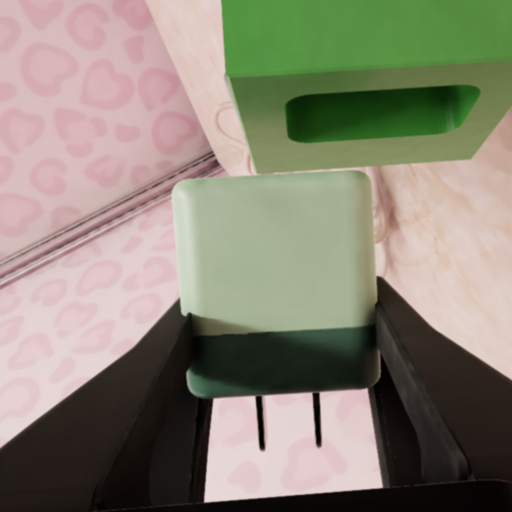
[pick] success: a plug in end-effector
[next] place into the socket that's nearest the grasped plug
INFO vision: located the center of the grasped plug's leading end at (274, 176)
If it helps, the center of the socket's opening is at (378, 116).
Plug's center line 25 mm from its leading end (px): (281, 289)
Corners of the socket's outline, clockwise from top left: (283, 96), (487, 83), (456, 133), (288, 144)
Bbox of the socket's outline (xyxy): [283, 83, 487, 144]
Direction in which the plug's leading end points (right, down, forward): [-0.05, -0.99, -0.12]
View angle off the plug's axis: 87°

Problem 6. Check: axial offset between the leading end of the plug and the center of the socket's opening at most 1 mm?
No
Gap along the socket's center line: 0.013 m
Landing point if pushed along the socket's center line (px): (270, 118)

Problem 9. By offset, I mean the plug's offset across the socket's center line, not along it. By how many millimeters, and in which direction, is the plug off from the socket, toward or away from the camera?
4 mm toward the camera

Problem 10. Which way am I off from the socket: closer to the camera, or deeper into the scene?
Closer to the camera.

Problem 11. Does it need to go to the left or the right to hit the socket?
right

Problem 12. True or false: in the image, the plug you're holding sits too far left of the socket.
True

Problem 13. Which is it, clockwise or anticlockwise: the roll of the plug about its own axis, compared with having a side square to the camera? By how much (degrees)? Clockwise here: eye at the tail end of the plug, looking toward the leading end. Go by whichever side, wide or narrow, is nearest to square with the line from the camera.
Anticlockwise, 4°

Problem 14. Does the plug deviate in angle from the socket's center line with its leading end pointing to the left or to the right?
Right

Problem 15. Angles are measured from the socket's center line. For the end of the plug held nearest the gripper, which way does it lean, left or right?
left

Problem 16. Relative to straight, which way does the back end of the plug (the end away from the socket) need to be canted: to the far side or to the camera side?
Camera side

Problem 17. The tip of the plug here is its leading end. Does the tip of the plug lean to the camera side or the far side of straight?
It leans to the camera side, by 15°.

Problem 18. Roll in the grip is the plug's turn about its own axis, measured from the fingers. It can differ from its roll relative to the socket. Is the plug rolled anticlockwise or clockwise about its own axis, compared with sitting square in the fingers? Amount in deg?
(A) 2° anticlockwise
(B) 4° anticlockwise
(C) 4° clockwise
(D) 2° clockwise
A
